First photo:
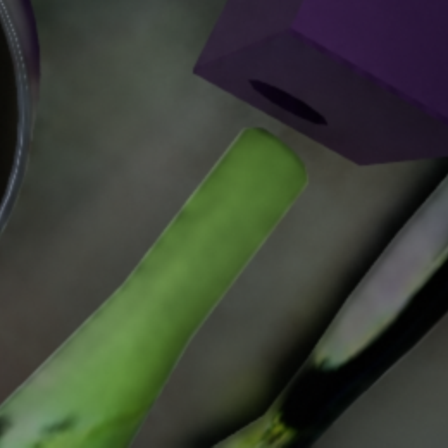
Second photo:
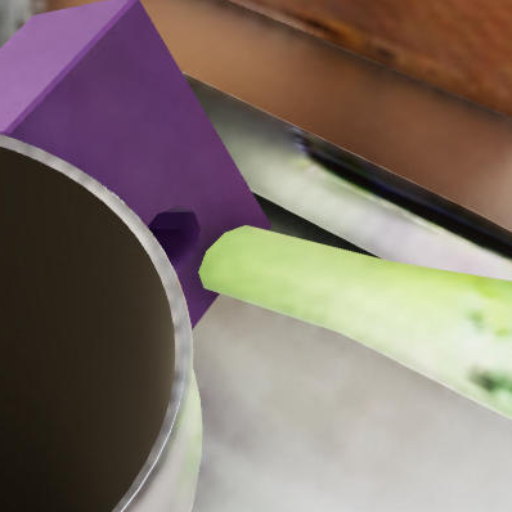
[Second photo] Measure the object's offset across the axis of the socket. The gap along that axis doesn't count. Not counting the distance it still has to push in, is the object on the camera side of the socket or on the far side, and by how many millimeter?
On the far side, 6.6 mm.

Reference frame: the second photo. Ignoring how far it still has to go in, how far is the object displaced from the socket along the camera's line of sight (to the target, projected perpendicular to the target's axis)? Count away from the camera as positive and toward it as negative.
+6.6 mm

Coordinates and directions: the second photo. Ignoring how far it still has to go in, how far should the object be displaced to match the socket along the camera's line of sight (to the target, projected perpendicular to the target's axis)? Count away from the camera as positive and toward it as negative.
-6.6 mm

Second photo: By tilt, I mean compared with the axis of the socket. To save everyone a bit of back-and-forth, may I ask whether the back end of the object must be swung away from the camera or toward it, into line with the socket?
Away

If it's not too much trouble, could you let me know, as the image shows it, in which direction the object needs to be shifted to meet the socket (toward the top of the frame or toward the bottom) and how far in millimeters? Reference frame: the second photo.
Toward the top of the frame, 1.7 mm

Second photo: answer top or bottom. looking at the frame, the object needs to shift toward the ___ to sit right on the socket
top

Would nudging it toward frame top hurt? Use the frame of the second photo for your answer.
No

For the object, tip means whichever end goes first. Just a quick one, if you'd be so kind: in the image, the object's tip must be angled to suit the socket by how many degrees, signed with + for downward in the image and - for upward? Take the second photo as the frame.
+9°

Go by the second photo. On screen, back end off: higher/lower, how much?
Lower, 9°

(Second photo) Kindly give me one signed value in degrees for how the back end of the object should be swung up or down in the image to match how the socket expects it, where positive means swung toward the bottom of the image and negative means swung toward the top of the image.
-9°
